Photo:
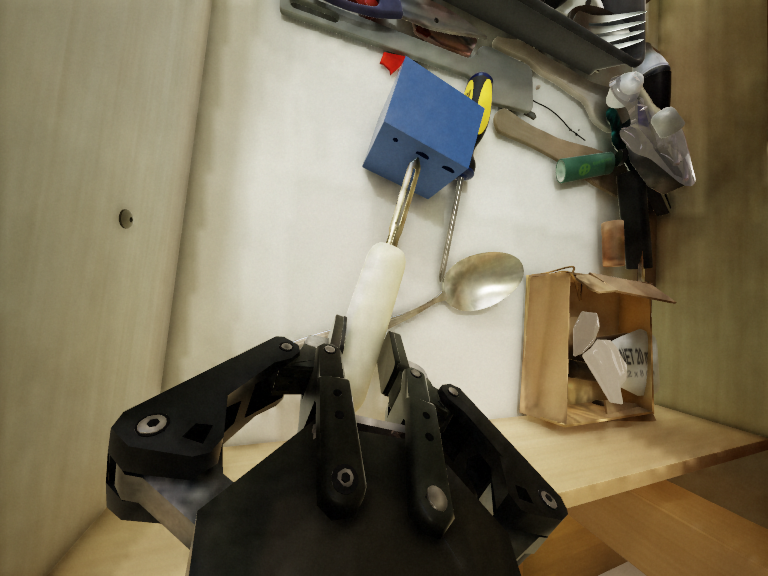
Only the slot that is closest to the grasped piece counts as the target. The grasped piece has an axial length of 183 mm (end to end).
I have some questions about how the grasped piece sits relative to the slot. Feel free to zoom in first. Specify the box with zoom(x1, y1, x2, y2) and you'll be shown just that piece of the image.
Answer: zoom(370, 110, 470, 210)
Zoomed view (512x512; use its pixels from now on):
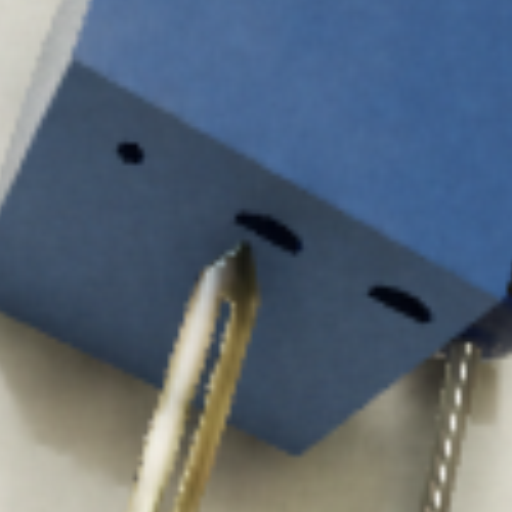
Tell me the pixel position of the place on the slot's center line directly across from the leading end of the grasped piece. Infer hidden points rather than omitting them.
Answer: [267, 242]
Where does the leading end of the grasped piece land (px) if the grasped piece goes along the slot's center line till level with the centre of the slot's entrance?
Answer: [249, 231]
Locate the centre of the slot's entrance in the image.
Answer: [271, 230]
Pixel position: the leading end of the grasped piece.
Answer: [246, 243]
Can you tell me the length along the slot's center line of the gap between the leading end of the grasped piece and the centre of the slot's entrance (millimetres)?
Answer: 1.9 mm
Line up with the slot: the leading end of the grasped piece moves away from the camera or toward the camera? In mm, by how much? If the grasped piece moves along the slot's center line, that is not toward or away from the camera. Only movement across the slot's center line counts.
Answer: toward, 1.5 mm
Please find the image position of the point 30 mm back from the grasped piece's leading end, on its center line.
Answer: [185, 434]
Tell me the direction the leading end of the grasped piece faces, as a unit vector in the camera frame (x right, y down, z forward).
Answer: [0.30, -0.95, 0.13]
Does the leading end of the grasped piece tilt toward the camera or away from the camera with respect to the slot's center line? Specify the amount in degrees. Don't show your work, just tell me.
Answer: toward, 1 degree
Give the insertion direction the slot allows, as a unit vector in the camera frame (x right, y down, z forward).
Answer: [0.29, -0.95, 0.14]
